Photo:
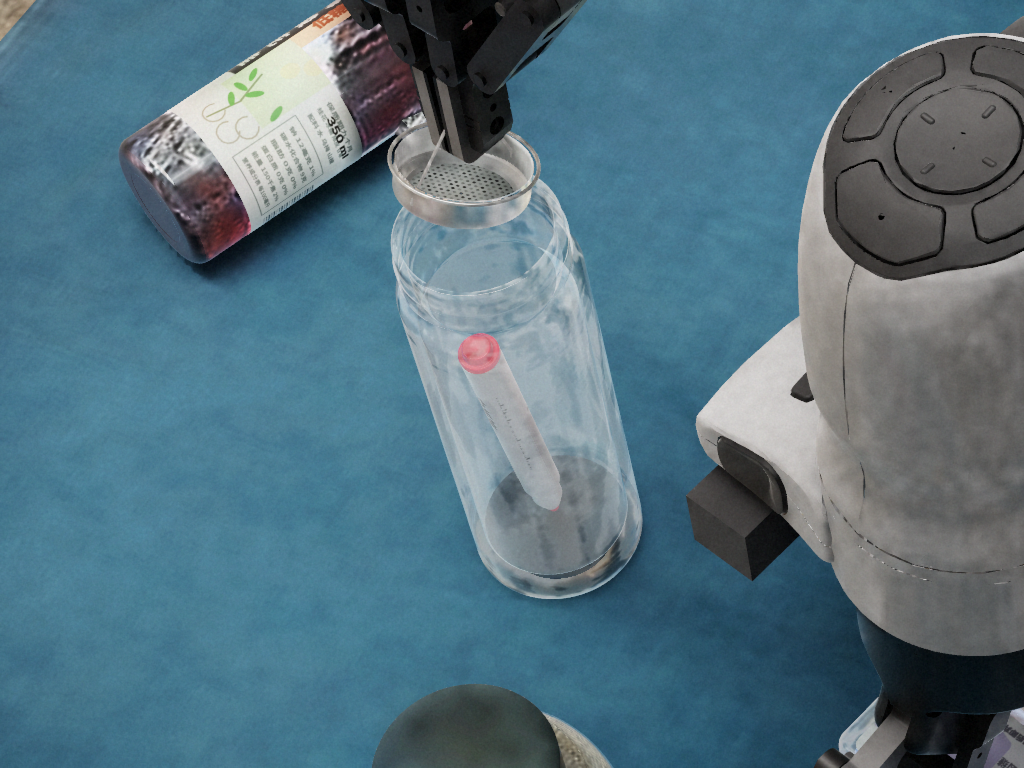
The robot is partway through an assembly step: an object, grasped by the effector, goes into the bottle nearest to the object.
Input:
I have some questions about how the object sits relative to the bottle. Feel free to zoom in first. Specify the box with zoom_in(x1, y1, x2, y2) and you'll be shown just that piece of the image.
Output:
zoom_in(330, 60, 640, 370)
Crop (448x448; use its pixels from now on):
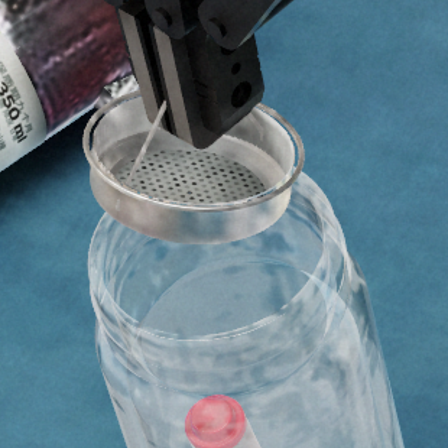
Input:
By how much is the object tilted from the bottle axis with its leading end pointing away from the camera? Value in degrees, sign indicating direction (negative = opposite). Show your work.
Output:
Leading end at (189,194)
10 mm back along its center line: (192,158)
If it were straight, that would be at (181,165)
The difference has a component of 5.9 px further from the camera
At about 3.19 px/mm, that's 5.9 / 3.19 = 1.8 mm
Its rear end leans asin(1.8 / 10) = 10° that way, so its leading end points nearer to the camera
Answer: -10
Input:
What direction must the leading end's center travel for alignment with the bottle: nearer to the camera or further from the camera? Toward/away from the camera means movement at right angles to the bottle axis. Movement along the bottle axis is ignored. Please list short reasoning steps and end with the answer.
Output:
Leading end at (189,194), bottle at (211,244)
Gap along the axis ≈ 13.7 mm
Pushed straight in, it lands at (200,232)
Its miss has a component of 14.6 px further from the camera
Scale that way ≈ 3.19 px/mm
Offset = 14.6 / 3.19 = 4.6 mm
Answer: Nearer
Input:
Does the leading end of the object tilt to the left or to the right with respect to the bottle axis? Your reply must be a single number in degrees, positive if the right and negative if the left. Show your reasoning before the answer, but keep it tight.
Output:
Leading end at (189,194)
10 mm back along its center line: (192,158)
If it were straight, that would be at (181,165)
The difference has a component of 13.0 px to the right
At about 4.36 px/mm, that's 13.0 / 4.36 = 3.0 mm
Its rear end leans asin(3.0 / 10) = 17° that way, so its leading end points to the left
Answer: -17
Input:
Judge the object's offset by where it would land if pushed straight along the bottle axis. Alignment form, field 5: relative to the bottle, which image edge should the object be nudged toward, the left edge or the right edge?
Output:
Right edge
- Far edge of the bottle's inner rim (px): (188,163)
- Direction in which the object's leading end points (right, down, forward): [-0.09, 0.78, 0.62]
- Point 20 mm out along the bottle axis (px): (195,188)
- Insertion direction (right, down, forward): [0.17, 0.59, 0.79]
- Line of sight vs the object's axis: 56°
